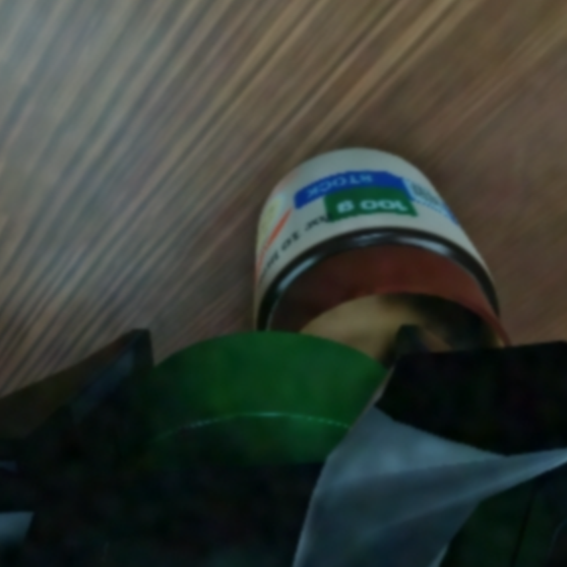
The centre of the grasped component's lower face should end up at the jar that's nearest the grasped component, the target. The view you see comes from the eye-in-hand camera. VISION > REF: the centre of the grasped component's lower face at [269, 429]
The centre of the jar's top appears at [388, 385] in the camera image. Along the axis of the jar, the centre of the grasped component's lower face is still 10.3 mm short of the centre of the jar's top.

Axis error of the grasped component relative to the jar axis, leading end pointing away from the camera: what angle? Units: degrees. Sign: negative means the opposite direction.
-7

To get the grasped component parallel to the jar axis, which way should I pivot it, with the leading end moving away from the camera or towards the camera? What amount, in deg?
away, 7°

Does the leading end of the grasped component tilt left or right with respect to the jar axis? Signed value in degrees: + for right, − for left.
1

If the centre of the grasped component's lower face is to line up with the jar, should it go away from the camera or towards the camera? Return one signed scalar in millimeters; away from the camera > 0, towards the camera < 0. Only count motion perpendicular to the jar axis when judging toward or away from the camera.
-1
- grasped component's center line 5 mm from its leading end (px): [269, 447]
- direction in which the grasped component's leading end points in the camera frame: [0.07, -0.62, 0.78]
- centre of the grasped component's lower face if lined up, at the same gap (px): [397, 416]
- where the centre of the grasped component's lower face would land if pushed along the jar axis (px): [269, 398]
